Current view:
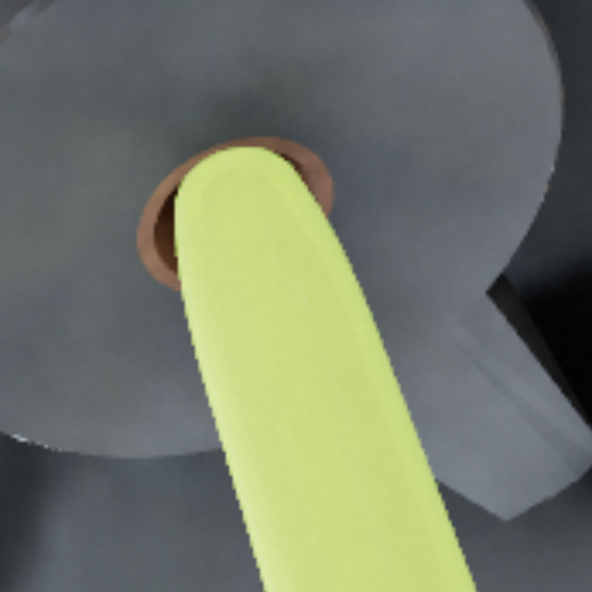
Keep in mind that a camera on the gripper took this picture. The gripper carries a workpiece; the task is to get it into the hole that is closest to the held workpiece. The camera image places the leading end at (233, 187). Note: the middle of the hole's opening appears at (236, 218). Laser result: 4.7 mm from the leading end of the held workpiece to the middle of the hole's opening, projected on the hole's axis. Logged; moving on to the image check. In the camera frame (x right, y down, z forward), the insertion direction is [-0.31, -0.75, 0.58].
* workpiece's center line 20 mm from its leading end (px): (303, 395)
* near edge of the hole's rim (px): (209, 162)
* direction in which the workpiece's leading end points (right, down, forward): [-0.23, -0.79, 0.57]
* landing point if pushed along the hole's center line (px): (213, 145)
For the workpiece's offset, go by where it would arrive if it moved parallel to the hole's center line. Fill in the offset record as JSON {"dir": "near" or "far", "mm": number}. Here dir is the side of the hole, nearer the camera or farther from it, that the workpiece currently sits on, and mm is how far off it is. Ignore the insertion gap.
{"dir": "near", "mm": 8}
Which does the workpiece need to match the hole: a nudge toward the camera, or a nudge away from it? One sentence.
It needs a nudge away from the camera.
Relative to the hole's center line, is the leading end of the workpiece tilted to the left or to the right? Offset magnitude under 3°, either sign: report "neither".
right
